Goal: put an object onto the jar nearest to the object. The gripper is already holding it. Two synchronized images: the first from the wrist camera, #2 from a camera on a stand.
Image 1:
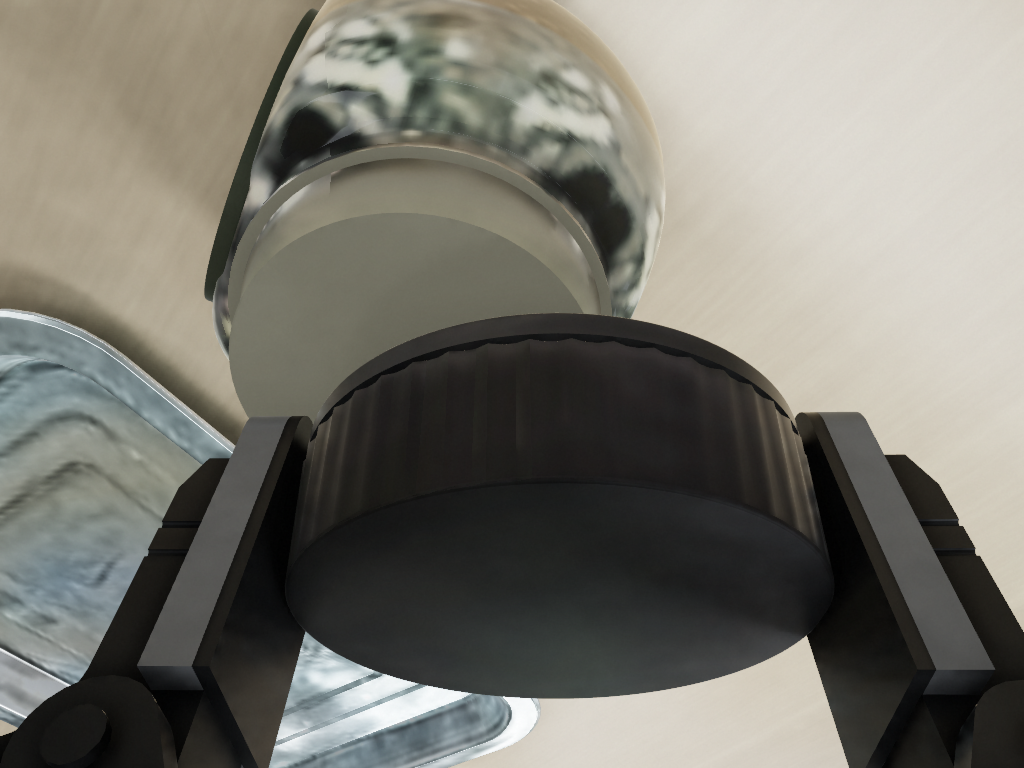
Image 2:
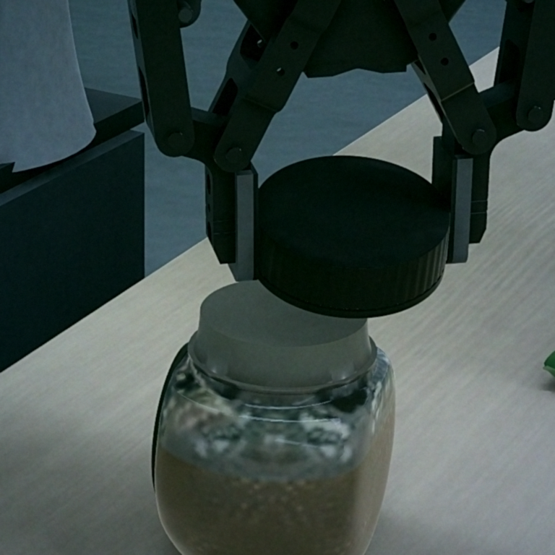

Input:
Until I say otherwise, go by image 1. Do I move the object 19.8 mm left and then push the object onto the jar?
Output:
No. Tilt the object's back end 13.8° towards the camera, pivoting on its leading end. Then make that move, and slide it straight on.
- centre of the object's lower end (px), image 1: (551, 476)
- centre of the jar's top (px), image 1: (415, 381)
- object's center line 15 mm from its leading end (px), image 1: (553, 582)
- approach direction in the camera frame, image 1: [0.00, -0.61, 0.79]
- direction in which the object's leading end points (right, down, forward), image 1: [0.01, -0.78, 0.62]
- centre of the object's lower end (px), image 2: (346, 258)
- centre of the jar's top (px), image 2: (284, 310)
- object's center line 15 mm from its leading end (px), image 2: (350, 220)
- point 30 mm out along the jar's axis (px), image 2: (286, 225)
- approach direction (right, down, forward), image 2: [-0.03, 0.92, 0.39]
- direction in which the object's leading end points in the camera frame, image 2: [-0.05, 0.80, 0.60]
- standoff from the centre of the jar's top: 18.3 mm
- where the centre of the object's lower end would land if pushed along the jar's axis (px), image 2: (344, 310)
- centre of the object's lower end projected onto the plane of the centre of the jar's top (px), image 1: (545, 391)
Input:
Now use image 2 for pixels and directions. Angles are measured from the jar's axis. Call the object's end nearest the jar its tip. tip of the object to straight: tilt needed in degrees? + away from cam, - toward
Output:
-13.7°
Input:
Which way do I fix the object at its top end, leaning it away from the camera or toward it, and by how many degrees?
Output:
Away from the camera, 13.7°
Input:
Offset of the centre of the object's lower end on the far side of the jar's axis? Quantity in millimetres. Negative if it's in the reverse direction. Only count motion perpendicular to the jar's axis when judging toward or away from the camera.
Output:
2.3
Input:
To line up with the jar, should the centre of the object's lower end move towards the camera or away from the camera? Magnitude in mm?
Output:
towards, 2.3 mm
